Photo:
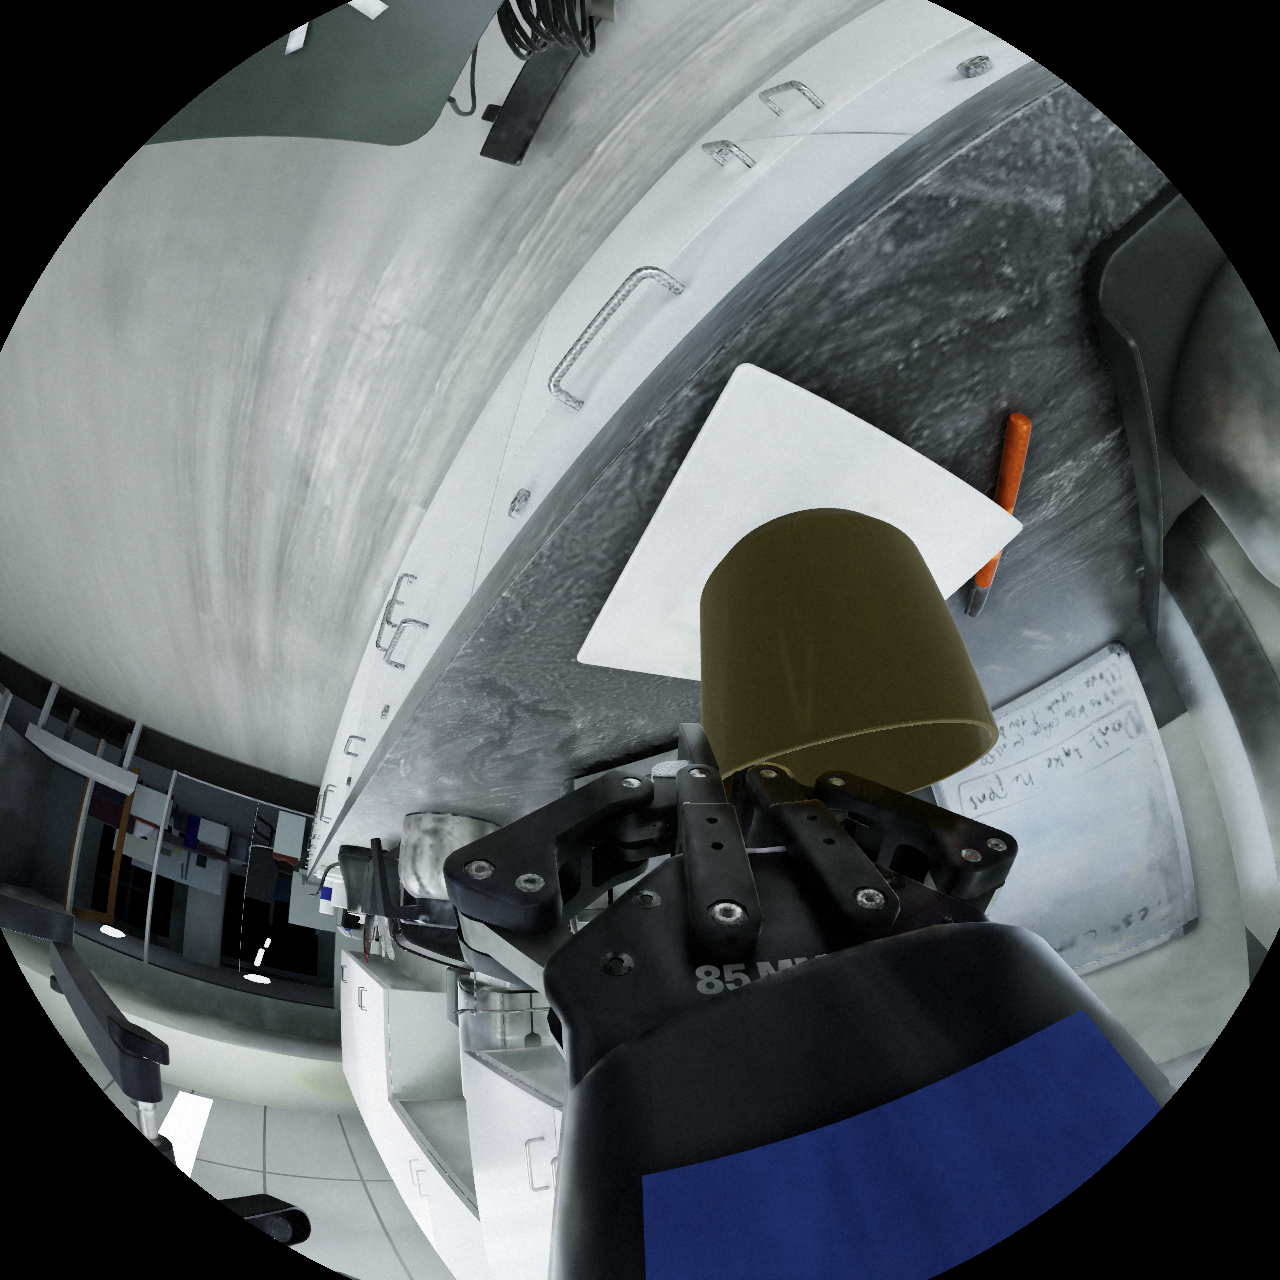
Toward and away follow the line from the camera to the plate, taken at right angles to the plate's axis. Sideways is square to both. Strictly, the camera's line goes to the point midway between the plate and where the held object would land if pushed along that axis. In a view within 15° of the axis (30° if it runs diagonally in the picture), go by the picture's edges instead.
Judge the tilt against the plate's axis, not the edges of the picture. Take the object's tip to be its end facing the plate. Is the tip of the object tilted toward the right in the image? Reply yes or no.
yes

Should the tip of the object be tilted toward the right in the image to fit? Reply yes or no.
no

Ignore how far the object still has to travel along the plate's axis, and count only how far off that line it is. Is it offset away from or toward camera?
Toward

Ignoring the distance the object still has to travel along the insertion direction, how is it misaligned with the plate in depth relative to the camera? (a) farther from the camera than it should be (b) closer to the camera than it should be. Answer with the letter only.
b
